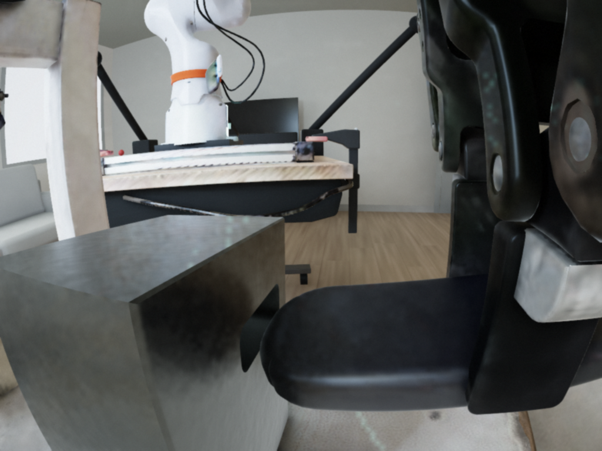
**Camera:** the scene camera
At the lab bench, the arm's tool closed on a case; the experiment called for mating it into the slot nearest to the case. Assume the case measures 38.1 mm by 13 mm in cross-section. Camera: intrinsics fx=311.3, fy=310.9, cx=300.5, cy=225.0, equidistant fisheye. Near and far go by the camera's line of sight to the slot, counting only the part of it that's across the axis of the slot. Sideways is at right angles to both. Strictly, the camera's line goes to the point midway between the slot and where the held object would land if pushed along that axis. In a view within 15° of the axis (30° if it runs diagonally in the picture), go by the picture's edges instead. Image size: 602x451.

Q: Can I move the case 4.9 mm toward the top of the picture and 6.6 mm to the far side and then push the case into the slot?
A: No. Swing the case's back end 4° toward the bottom of the picture and 9° to the far side, pivoting on its leading end. Roll it 14° clockwise, as seen from its back end. Then make that move, and guide it straight in.
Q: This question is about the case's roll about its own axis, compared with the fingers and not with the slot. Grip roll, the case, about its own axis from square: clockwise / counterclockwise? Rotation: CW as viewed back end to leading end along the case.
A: counterclockwise
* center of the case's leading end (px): (269, 340)
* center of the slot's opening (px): (263, 322)
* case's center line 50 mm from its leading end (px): (460, 334)
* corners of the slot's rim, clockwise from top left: (278, 280), (279, 316), (242, 378), (238, 332)
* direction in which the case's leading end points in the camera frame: [-0.95, 0.09, 0.30]
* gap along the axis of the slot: 4.1 mm
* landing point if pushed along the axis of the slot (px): (255, 338)
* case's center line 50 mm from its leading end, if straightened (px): (453, 348)
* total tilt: 10°
